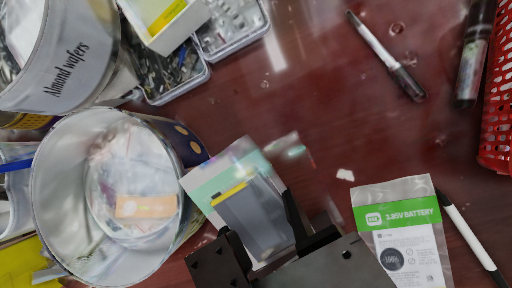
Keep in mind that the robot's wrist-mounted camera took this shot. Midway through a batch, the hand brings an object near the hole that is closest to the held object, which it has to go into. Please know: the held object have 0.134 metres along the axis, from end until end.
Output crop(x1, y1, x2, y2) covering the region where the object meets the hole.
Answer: crop(130, 58, 360, 288)
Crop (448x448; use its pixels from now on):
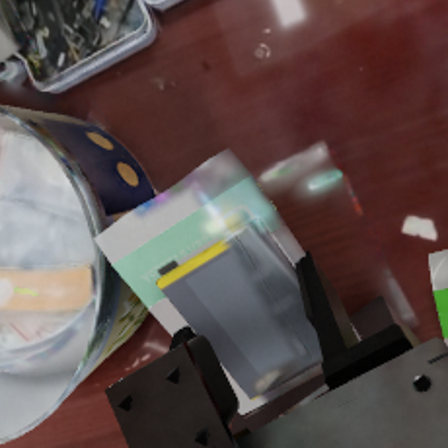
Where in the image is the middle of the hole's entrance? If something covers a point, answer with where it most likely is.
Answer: [299, 405]
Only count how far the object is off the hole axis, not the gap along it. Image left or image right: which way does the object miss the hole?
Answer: Image right
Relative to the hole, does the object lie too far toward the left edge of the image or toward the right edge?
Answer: It lies too far toward the right edge.
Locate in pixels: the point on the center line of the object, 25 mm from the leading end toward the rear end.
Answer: [279, 351]
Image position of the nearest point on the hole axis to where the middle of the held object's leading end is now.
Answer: [292, 395]
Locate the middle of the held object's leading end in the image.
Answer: [304, 383]
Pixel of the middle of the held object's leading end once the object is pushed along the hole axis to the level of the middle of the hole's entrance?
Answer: [311, 393]
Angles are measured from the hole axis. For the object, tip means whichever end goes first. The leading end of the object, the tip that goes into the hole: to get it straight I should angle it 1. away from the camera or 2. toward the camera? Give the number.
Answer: 2
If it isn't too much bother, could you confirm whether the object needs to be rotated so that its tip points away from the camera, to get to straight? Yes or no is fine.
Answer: No
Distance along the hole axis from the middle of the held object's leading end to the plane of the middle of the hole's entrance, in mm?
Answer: 6.3 mm
